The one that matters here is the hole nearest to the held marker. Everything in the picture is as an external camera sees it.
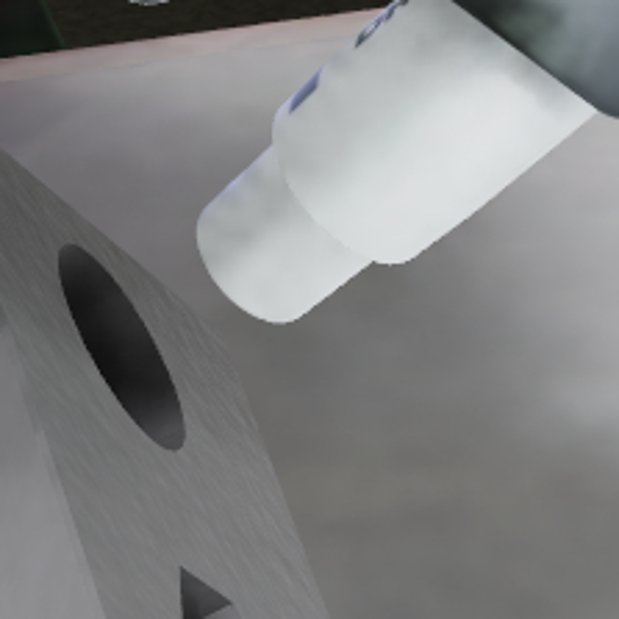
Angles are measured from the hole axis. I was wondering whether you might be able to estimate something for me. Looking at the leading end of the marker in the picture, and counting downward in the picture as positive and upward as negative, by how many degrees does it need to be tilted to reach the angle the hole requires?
-9°
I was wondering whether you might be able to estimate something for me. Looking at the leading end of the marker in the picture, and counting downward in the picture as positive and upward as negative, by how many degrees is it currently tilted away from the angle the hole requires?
+9°
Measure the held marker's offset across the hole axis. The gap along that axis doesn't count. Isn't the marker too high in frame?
Yes
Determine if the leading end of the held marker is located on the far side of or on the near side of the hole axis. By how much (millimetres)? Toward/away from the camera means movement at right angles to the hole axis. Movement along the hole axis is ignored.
0 mm
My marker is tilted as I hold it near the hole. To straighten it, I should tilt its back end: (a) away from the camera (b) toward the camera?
a
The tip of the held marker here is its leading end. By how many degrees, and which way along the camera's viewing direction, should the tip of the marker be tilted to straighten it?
20° toward the camera
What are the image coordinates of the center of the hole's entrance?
(122, 346)
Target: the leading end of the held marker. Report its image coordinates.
(246, 267)
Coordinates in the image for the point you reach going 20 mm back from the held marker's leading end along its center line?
(391, 143)
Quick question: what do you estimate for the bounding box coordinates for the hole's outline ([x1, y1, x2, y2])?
[58, 243, 185, 451]
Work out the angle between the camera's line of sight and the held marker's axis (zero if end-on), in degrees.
57 degrees
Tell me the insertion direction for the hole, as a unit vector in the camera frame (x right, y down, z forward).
[-0.84, 0.48, 0.25]
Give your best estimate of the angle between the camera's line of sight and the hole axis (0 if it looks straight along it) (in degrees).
75 degrees
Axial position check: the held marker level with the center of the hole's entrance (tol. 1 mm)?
no
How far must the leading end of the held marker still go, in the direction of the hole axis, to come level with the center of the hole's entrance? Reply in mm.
14 mm
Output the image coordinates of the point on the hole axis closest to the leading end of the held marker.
(251, 274)
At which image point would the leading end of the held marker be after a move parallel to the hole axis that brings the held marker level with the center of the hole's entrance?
(117, 339)
